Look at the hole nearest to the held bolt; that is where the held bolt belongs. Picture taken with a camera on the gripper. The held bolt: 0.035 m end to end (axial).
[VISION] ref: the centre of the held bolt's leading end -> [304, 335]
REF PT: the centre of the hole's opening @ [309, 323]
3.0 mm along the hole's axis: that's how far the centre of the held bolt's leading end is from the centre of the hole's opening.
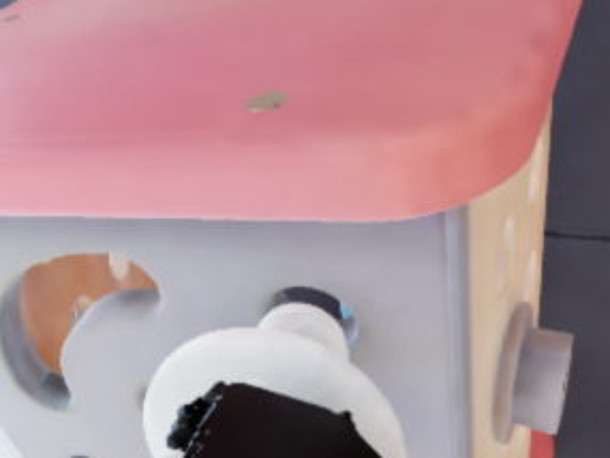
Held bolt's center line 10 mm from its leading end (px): [291, 372]
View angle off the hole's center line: 48°
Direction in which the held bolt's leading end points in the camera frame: [0.28, -0.41, 0.87]
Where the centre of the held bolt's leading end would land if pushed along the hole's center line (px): [309, 322]
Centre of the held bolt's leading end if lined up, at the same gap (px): [304, 336]
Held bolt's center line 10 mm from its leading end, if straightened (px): [285, 382]

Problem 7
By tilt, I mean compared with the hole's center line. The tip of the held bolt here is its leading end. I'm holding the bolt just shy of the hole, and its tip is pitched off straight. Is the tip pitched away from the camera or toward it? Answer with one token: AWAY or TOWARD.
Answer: AWAY

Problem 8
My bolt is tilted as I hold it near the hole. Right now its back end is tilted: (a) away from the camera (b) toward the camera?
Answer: b
